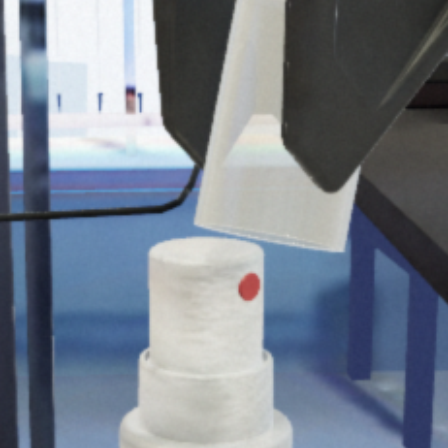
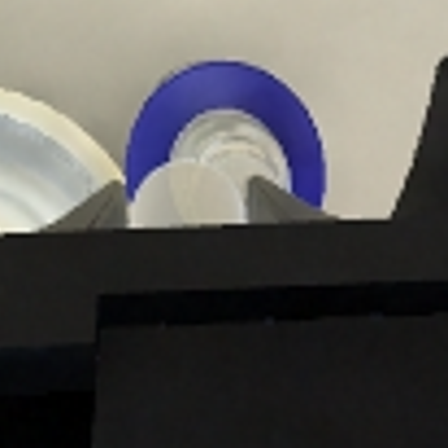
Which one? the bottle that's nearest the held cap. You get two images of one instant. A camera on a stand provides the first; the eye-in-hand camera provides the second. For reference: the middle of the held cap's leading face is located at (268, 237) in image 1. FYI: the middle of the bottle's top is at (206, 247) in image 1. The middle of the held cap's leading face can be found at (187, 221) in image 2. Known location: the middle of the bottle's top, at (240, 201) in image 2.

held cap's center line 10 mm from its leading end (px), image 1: (281, 169)
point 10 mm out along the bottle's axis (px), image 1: (206, 181)
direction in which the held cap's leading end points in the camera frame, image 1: [-0.17, 0.97, 0.15]
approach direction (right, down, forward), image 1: [0.02, 0.96, 0.29]
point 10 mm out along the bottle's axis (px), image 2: (245, 209)
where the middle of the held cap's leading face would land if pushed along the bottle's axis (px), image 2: (187, 218)
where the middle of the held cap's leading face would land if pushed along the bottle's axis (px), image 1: (268, 256)

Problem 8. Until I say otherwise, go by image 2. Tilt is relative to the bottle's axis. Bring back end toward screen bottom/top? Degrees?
Toward screen top, 14°

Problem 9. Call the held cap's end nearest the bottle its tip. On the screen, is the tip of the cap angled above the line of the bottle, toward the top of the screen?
Yes

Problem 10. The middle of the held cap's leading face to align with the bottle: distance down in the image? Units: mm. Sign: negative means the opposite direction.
-3

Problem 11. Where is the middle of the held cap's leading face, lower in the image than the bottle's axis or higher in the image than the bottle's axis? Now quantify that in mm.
3 mm lower
